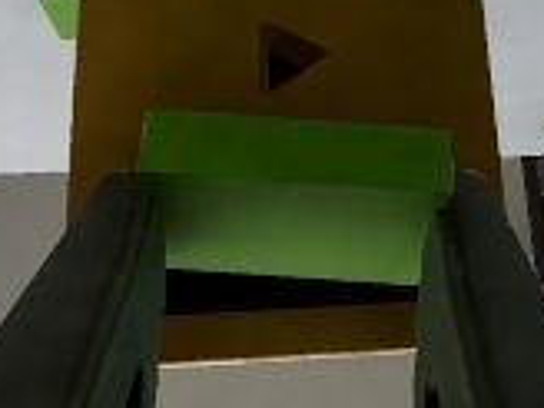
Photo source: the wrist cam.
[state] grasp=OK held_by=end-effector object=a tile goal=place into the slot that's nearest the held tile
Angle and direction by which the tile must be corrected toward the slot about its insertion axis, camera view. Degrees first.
6.3° counterclockwise

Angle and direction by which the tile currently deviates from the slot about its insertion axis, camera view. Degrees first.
6.3° clockwise

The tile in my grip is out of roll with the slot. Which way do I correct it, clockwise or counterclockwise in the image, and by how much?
Counterclockwise, by 6.3°.

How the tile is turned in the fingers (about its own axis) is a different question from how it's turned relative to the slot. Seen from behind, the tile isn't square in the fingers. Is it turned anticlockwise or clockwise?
clockwise

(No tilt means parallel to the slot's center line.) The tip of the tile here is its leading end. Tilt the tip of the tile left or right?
Right

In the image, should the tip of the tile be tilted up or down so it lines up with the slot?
up

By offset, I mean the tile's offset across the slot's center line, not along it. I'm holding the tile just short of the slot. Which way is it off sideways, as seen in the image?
Right.
